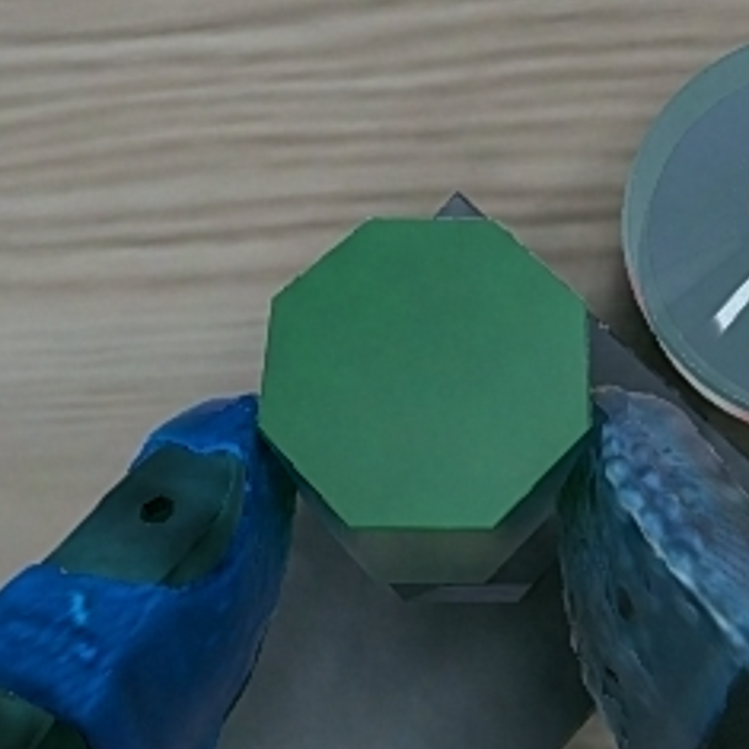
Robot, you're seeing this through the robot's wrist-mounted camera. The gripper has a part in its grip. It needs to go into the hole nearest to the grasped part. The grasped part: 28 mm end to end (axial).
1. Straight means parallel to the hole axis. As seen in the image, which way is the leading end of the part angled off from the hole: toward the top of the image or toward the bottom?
bottom
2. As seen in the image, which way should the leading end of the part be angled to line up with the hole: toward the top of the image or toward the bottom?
top
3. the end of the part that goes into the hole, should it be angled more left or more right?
right
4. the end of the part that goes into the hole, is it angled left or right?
left
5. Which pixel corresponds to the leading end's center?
[434, 454]
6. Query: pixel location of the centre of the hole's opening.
[458, 457]
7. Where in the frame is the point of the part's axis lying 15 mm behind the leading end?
[431, 411]
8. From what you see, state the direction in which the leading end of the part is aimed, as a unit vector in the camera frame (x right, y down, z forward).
[-0.06, 0.47, 0.88]
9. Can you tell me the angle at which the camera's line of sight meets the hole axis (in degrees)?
14.7°
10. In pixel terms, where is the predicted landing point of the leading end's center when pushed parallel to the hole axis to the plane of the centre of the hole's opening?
[458, 455]
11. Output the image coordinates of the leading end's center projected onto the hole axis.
[434, 456]
